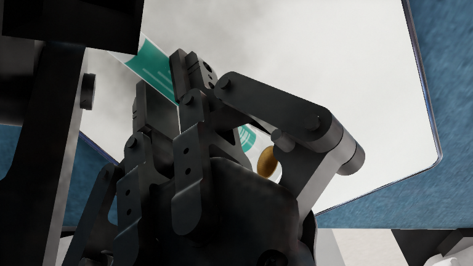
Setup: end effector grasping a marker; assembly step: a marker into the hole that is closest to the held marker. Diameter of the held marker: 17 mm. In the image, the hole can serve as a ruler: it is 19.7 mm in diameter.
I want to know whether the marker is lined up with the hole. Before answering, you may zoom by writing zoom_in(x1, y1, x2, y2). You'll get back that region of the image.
zoom_in(220, 110, 320, 210)
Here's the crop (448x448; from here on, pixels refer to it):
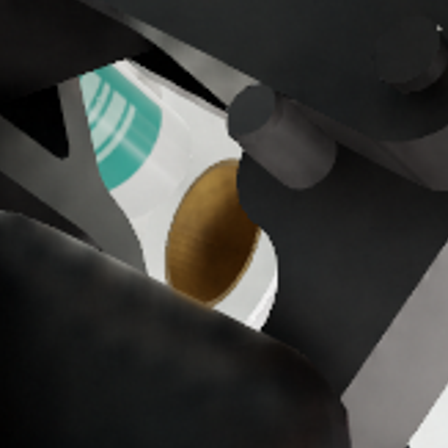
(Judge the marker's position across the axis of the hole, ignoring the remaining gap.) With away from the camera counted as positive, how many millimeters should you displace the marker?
-5 mm
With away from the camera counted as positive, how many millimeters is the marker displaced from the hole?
5 mm
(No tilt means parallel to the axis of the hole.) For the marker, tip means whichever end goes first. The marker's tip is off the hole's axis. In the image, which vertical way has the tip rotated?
Down
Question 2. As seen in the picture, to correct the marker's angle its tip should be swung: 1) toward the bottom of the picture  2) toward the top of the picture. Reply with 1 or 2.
2
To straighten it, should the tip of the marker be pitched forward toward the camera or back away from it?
The tip should be pitched forward toward the camera.
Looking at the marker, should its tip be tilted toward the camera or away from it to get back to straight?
toward
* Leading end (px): (142, 166)
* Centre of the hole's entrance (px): (212, 234)
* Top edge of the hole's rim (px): (237, 166)
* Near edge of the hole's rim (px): (251, 249)
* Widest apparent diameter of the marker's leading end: 125 px
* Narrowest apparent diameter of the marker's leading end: 81 px
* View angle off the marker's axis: 49°
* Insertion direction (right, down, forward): [0.82, 0.32, 0.48]
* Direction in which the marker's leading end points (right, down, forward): [0.61, 0.51, 0.61]
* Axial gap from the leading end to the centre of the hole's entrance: 11 mm
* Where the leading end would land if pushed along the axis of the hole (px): (206, 191)
